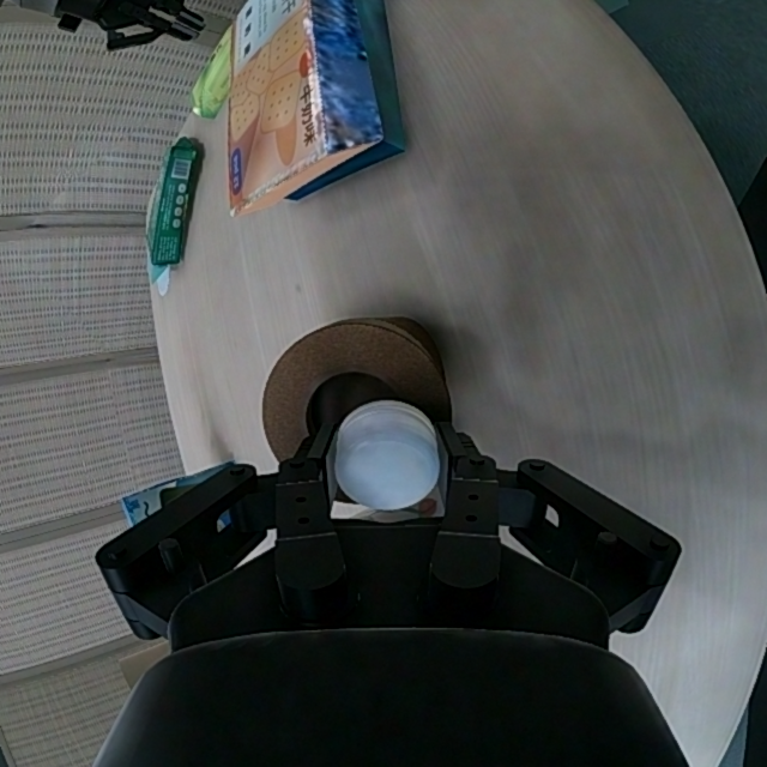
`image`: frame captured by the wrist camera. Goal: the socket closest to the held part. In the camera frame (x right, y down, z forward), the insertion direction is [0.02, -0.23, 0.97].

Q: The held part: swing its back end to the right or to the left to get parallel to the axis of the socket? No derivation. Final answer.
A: Left
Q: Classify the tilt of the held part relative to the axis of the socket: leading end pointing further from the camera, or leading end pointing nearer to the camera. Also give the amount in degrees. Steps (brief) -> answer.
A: Leading end at x=386, y=443
20 mm back along its center line: x=387, y=474
If it were straight, that would be at x=386, y=463
The difference has a component of 10.7 px further from the camera
At about 2.43 px/mm, that's 10.7 / 2.43 = 4.4 mm
Its back end leans asin(4.4 / 20) = 13° that way, so its leading end points nearer to the camera
Answer: 13 degrees nearer
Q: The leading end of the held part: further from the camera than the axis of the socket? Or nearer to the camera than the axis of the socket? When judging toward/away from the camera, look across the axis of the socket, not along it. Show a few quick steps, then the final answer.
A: Leading end at x=386, y=443, socket at x=354, y=421
Gap along the axis ≈ 8.9 mm
Pushed straight in, it lands at x=386, y=435
Its miss has a component of 9.6 px further from the camera
Scale that way ≈ 2.15 px/mm
Offset = 9.6 / 2.15 = 4.5 mm
Answer: Further
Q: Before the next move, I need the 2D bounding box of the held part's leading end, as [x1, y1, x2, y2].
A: [337, 399, 435, 480]
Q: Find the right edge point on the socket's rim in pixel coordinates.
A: x=404, y=428
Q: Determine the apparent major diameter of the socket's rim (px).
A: 100
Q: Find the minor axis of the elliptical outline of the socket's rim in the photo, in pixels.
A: 93
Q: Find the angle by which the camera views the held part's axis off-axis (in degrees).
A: 35
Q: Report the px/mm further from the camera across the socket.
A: 2.2
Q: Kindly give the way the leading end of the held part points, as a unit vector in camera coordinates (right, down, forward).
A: [-0.01, -0.44, 0.90]
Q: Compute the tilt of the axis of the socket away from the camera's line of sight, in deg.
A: 20
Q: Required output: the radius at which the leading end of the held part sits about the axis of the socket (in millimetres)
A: 15.4
